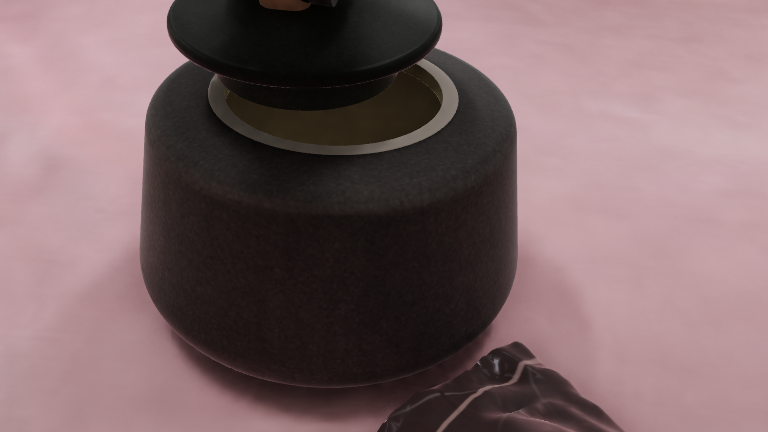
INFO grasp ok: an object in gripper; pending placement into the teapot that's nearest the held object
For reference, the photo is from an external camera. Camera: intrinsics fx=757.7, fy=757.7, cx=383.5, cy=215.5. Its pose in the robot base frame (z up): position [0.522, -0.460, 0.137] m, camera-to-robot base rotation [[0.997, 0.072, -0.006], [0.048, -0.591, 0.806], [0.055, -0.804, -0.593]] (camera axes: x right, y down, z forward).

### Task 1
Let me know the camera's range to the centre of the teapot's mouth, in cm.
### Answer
18.0 cm

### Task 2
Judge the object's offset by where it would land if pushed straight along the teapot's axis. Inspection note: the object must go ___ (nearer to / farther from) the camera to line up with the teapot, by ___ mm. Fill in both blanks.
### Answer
Nearer to, 2.1 mm

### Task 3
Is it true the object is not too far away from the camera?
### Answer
No

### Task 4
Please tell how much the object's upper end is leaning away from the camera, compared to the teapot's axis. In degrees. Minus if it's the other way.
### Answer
-3

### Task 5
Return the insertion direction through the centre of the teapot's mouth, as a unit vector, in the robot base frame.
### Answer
[0.00, 0.00, -1.00]

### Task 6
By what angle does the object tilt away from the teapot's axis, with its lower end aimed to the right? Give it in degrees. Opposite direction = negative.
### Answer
1

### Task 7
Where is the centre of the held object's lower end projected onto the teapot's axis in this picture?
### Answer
(335, 68)

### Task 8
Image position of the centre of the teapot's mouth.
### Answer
(334, 88)

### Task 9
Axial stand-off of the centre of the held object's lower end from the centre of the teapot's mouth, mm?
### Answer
5.0 mm

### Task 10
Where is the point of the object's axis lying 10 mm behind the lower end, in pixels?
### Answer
(306, 23)

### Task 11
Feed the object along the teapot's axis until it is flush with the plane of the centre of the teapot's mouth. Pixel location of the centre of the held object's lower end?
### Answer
(308, 83)

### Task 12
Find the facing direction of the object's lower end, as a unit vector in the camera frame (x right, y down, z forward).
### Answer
[-0.04, 0.78, 0.63]

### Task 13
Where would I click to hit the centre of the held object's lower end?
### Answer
(307, 64)
